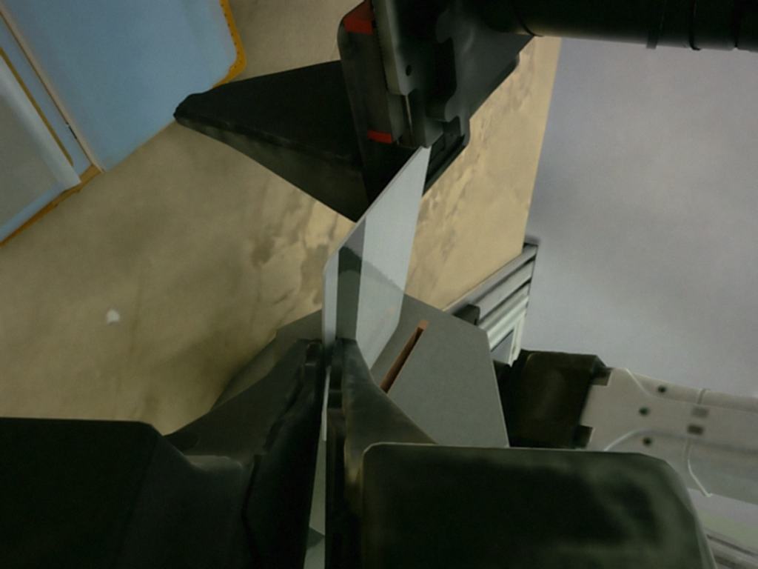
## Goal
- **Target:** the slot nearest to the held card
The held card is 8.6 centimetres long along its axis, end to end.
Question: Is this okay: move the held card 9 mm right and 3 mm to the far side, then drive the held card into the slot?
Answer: Yes. It's already straight, so go ahead.

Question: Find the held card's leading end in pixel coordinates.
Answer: (362, 379)

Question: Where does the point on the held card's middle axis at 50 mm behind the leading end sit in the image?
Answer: (373, 288)

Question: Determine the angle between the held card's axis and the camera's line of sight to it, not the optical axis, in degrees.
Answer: 30 degrees

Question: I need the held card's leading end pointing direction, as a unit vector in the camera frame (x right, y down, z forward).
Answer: [-0.08, 0.64, 0.77]

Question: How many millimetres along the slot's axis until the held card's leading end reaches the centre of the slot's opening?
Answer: 5 mm

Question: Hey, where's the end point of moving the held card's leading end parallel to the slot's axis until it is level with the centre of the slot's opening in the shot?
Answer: (362, 386)

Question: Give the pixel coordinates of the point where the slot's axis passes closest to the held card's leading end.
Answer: (388, 376)

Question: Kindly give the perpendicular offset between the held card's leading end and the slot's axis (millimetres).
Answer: 9 mm
